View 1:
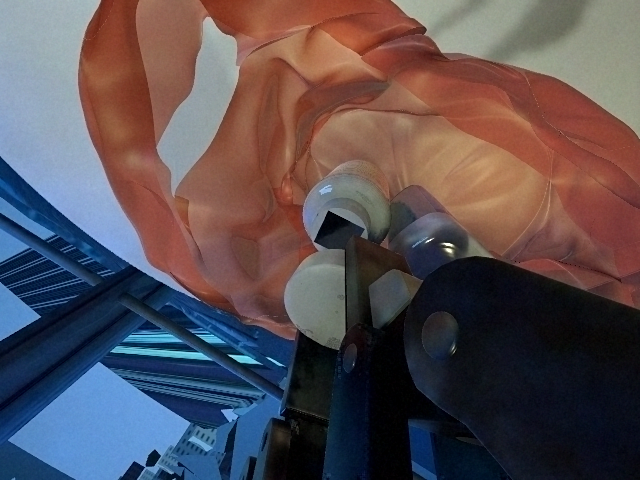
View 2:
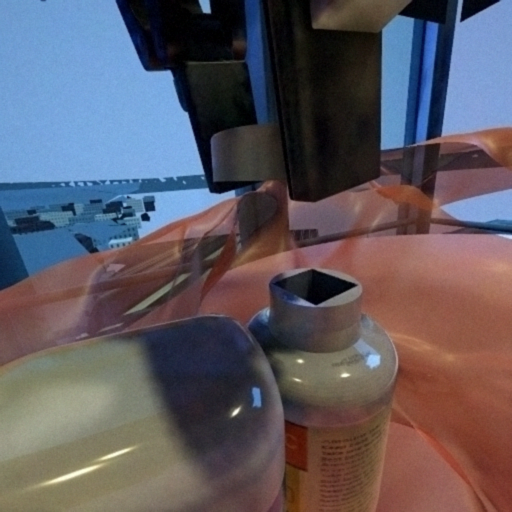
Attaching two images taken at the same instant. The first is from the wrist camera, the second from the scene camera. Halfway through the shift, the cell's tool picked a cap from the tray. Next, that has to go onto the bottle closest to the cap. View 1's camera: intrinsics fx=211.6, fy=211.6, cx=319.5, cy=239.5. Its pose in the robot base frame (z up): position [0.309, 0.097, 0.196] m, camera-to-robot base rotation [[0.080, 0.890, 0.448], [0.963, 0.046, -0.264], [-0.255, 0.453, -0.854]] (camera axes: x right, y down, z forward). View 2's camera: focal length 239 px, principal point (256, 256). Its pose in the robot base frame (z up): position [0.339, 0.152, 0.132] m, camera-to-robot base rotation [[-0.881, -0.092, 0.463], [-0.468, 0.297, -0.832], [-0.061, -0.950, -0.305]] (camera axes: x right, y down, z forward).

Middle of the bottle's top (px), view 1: (338, 235)
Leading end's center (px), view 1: (340, 292)
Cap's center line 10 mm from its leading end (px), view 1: (334, 310)
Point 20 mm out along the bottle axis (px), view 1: (330, 254)
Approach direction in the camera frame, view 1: [0.26, -0.45, 0.85]
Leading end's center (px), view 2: (281, 180)
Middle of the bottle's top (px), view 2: (313, 284)
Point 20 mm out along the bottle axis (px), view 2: (314, 227)
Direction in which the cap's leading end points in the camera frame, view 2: [0.02, 0.95, 0.30]
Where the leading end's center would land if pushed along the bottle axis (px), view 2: (284, 288)
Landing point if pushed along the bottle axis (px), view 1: (351, 249)

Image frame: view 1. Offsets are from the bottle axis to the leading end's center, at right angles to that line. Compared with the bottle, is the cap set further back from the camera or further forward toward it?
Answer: Further back

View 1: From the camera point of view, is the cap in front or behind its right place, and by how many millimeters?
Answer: Behind, 5.6 mm

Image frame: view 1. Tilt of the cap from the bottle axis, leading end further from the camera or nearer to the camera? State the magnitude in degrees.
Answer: 2 degrees further

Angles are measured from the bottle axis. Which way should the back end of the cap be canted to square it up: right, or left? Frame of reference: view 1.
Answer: It should be canted right.

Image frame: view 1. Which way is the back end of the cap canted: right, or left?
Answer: It's canted left.
